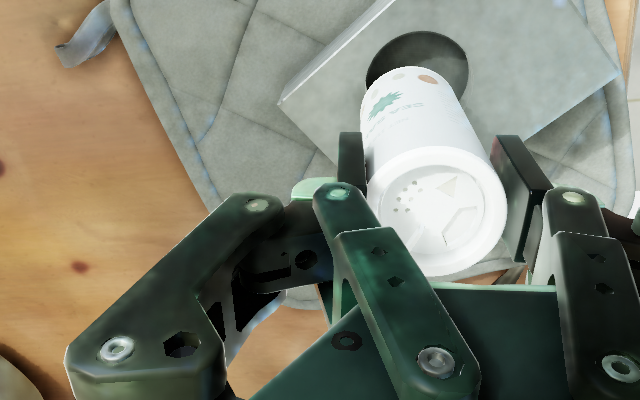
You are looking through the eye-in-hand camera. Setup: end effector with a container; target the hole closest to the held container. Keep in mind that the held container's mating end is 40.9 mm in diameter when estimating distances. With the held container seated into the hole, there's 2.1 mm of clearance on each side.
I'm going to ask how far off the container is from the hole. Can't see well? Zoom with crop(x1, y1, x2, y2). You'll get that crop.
crop(240, 0, 550, 310)
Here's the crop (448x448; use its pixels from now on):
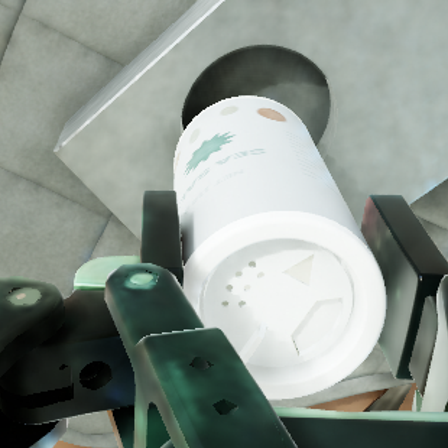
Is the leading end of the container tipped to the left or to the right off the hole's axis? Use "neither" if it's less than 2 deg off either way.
neither
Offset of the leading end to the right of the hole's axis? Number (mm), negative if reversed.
-6.6
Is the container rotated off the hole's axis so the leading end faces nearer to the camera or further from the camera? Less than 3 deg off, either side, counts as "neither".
neither
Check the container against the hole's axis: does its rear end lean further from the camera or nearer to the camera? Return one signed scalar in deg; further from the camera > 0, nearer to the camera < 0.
-1
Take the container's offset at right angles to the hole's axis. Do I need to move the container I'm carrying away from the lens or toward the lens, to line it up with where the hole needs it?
I need to move it toward the lens.
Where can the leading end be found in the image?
(243, 164)
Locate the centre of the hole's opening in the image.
(258, 123)
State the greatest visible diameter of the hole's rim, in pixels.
159
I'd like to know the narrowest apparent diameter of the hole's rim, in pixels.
148
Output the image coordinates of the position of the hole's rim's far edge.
(272, 194)
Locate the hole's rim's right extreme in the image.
(337, 104)
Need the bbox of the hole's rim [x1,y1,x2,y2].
[180, 44, 337, 196]
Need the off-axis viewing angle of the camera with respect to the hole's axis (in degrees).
18
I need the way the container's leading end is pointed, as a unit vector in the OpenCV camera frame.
[0.07, -0.47, 0.88]
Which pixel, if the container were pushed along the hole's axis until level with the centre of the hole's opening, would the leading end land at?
(242, 160)
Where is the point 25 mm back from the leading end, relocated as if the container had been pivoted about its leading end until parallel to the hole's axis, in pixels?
(249, 197)
